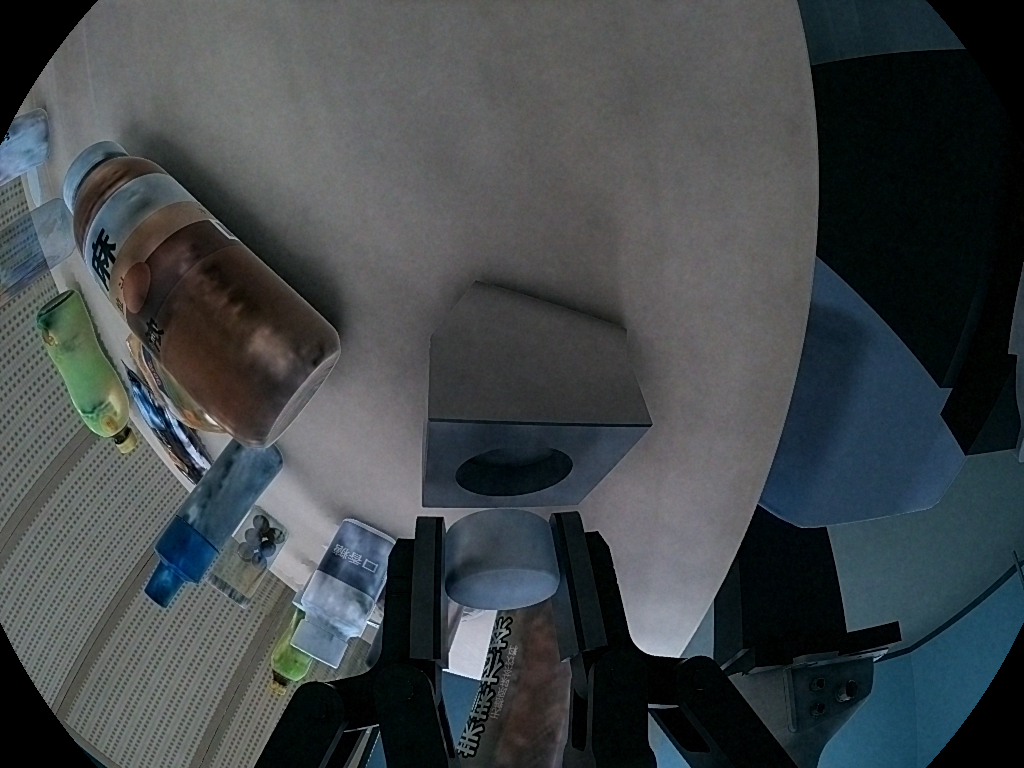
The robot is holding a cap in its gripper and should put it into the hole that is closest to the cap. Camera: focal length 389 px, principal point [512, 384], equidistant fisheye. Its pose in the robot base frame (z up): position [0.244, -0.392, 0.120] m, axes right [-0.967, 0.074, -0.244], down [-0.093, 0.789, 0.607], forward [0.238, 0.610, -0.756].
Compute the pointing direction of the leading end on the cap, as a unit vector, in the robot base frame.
[0.33, 0.00, -0.94]
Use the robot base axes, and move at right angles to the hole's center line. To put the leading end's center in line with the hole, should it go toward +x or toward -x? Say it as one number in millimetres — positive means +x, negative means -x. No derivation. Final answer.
-6
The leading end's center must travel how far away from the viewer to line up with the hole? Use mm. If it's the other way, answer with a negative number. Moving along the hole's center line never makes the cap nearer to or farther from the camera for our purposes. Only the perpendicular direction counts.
-5
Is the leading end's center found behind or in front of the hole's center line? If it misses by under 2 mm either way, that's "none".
behind
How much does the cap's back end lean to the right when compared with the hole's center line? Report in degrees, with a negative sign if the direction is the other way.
-0.3
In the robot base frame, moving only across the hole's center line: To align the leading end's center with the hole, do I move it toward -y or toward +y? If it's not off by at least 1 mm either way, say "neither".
-y
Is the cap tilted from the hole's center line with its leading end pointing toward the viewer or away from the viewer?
away
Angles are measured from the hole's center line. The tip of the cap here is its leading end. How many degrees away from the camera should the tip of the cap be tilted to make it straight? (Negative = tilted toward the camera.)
-15.1°
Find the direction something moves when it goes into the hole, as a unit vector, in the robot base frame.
[0.32, -0.26, -0.91]
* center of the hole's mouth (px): [514, 474]
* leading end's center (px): [498, 536]
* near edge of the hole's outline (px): [513, 446]
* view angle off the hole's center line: 65.6°
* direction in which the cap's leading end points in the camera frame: [-0.09, -0.60, 0.80]
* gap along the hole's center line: 16 mm
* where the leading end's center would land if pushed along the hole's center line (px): [493, 483]
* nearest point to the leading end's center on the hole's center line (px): [521, 529]
